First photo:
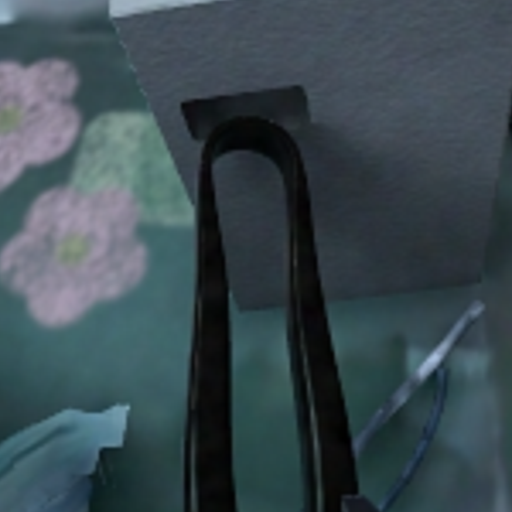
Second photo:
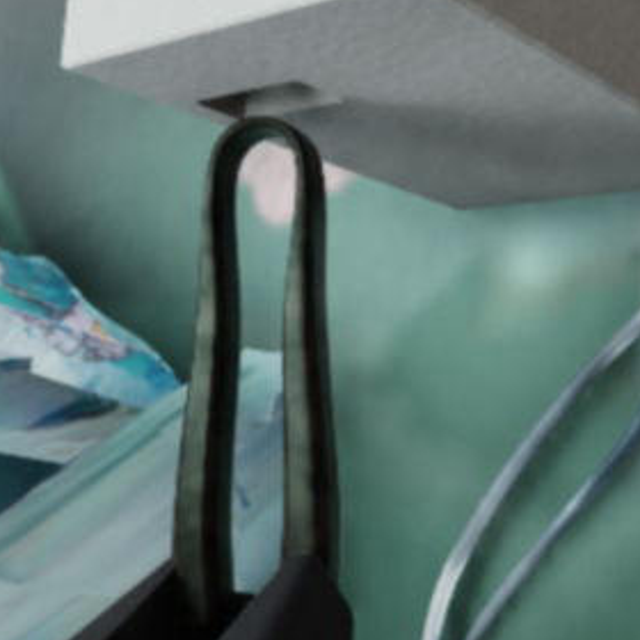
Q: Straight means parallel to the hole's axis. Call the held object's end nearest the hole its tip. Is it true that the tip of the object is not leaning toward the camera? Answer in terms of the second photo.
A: No

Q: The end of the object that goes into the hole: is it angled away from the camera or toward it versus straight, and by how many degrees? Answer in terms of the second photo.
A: Toward the camera, 2°

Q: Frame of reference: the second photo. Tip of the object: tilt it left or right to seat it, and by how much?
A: Right by 2°

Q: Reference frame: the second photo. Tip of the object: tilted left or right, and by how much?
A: Left by 2°

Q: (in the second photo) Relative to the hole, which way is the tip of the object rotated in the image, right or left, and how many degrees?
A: Left, 2 degrees
